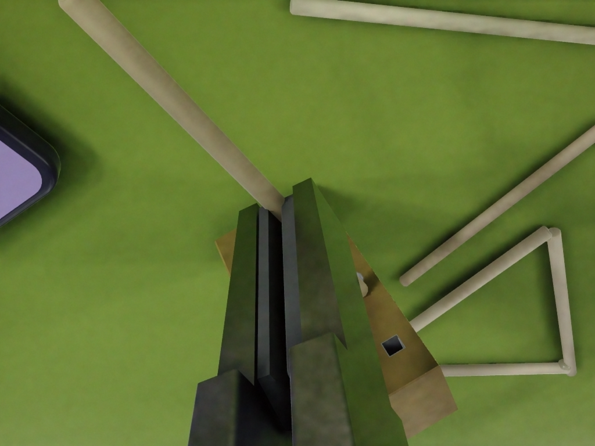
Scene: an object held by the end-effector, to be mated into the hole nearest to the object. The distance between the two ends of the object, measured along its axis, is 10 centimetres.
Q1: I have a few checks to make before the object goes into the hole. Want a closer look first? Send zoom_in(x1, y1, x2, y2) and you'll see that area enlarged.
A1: zoom_in(310, 250, 410, 350)
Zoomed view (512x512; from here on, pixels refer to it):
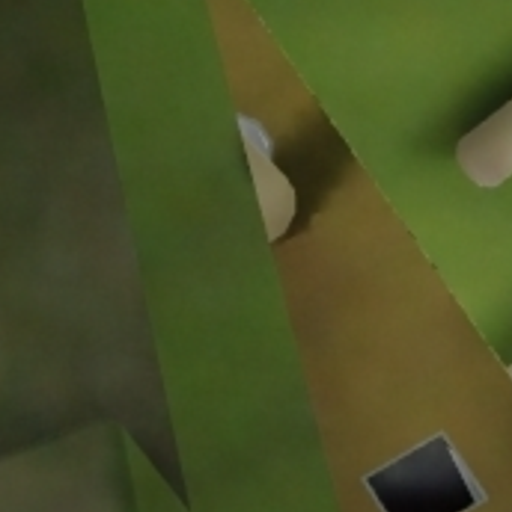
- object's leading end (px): [259, 211]
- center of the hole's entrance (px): [213, 162]
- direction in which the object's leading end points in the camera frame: [0.44, 0.46, 0.77]
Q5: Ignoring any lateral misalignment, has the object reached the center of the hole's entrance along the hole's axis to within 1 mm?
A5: yes
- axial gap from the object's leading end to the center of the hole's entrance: 0.7 mm
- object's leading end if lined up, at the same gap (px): [208, 154]
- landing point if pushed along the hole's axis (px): [263, 219]
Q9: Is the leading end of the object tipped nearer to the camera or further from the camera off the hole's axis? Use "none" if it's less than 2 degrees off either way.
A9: further
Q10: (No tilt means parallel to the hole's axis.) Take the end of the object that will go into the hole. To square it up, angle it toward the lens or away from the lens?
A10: Toward the lens
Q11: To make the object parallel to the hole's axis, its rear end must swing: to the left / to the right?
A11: right
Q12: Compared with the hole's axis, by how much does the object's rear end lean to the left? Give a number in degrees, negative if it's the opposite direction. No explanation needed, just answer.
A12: 9
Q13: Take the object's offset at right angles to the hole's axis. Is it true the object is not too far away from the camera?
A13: Yes
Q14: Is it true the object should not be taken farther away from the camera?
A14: No
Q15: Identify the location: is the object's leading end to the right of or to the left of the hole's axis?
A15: right
